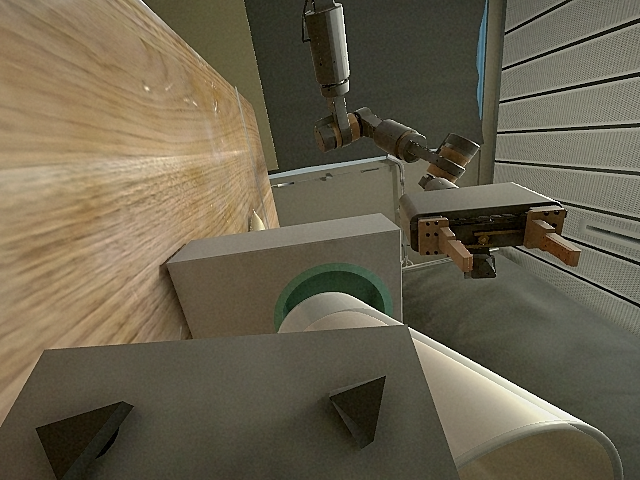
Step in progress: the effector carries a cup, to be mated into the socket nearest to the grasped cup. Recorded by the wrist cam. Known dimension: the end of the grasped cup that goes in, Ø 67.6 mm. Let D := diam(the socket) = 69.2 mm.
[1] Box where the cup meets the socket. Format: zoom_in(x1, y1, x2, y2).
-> zoom_in(170, 210, 430, 470)
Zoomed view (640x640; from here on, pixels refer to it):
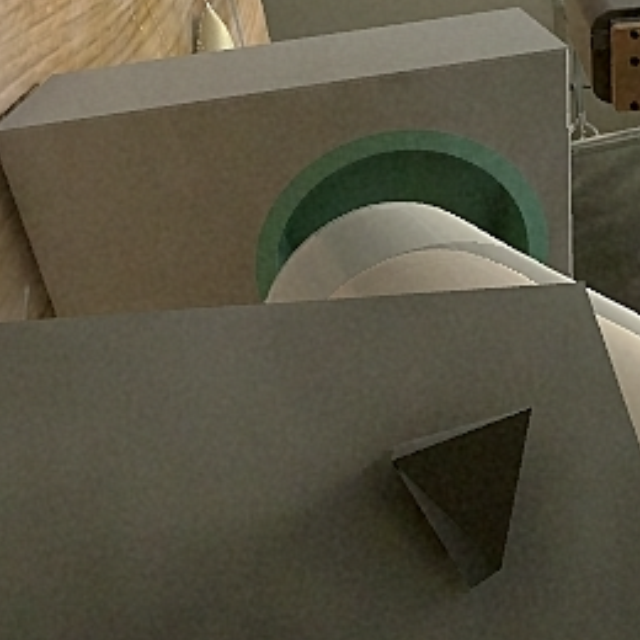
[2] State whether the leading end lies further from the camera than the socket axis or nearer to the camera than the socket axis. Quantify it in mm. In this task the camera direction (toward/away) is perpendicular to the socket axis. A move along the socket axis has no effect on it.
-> Nearer, 3.0 mm
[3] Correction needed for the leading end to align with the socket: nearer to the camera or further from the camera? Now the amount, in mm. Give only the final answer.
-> Further, 3.0 mm
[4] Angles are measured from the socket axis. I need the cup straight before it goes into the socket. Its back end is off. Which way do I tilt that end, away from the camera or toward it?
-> Away from the camera.
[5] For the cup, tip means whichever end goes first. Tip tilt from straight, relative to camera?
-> 5° away from the camera.
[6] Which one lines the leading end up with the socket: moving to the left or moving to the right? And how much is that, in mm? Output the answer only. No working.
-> Right, 8.0 mm
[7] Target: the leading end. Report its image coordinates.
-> (382, 315)
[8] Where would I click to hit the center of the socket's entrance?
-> (404, 264)
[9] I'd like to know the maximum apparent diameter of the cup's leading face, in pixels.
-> 251 px
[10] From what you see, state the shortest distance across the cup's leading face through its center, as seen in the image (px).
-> 205 px
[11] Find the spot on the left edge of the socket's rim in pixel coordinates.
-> (279, 289)
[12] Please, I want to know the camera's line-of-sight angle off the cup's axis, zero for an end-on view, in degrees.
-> 37°
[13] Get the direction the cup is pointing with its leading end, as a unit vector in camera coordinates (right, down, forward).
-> [-0.30, -0.21, 0.93]
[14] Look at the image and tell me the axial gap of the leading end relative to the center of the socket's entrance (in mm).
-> 21.5 mm
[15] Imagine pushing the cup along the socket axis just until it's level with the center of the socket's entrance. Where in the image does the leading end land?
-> (373, 260)
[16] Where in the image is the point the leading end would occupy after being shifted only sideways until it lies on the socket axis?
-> (416, 318)
